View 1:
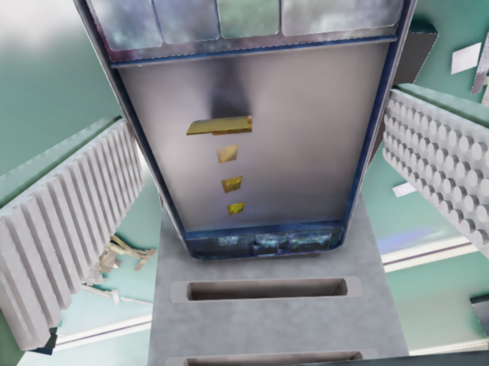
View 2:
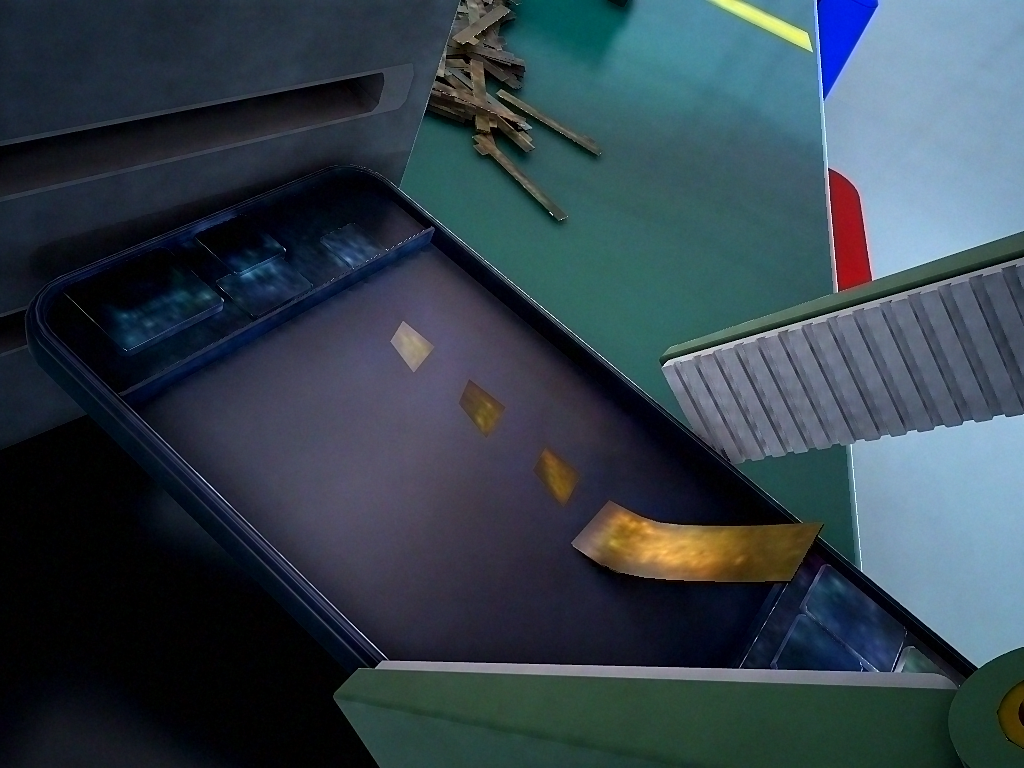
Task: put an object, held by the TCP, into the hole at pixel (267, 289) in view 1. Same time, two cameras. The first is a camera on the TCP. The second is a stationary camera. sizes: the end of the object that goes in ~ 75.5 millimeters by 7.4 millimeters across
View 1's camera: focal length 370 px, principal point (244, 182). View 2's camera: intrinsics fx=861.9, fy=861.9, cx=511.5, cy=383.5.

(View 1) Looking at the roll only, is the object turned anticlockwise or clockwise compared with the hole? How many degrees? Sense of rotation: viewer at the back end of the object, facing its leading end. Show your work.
Across its leading end, its midline runs from (199, 256) to (332, 245)
Matched to the hole, that would run from (199, 256) to (332, 245)
So it's rolled about 0°
=> 0 deg
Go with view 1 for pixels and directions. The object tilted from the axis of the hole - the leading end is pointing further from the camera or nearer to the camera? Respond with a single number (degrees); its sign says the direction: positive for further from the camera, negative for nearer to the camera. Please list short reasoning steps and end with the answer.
If it were straight, the object would be seen about 27° from end-on
It's seen about 26° from end-on
Its back end leans 27 - 26 = 1° nearer to the camera, so its leading end points further from the camera
=> 1
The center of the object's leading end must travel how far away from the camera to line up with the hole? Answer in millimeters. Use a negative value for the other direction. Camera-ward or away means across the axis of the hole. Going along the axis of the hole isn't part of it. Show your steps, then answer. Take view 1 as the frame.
View 1: leading end at (265, 251), hole at (267, 289)
View 2: leading end at (205, 226), hole at (203, 129)
Let g be the gap along the axis, d the offset away from view 1's camera, and s the offset to the right in view 1
s ≈ -5.0 mm
In view 1 it looks 17.2 mm out along the axis: 0.37 g + 0.93 d + 0.03 s = 17.2
In view 2 it looks 11.8 mm out along the axis: 0.76 g + 0.37 d - 0.54 s = 11.8
Solving: g = 3.6 mm, d = 17.2 mm
=> -17.2
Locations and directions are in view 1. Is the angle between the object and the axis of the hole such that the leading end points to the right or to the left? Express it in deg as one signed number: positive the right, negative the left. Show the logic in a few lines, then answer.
Leading end at (265, 251)
50 mm back along its center line: (261, 194)
If it were straight, that would be at (277, 193)
The difference has a component of 15.0 px to the left
At about 2.57 px/mm, that's 15.0 / 2.57 = 5.8 mm
Its back end leans asin(5.8 / 50) = 7° that way, so its leading end points to the right
=> 7
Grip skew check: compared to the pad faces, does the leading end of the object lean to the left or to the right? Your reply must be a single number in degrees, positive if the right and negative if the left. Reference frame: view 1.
-1
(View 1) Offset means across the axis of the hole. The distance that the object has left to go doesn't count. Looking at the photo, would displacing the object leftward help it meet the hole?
No
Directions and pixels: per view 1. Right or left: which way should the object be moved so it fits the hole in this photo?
right
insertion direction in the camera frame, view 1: [-0.04, 0.60, 0.80]
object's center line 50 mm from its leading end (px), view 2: (410, 408)
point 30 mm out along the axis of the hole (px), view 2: (315, 248)
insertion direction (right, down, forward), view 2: [-0.67, -0.69, 0.27]
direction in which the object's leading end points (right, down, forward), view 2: [-0.75, -0.64, 0.19]
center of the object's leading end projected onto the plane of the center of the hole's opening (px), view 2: (193, 212)
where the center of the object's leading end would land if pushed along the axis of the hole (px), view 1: (265, 254)
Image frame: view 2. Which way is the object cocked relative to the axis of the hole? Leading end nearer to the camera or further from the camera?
nearer
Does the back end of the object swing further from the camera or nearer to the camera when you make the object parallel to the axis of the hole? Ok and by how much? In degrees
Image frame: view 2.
nearer, 4 deg
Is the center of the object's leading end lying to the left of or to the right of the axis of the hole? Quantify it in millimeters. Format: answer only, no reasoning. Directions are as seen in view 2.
left, 10.8 mm
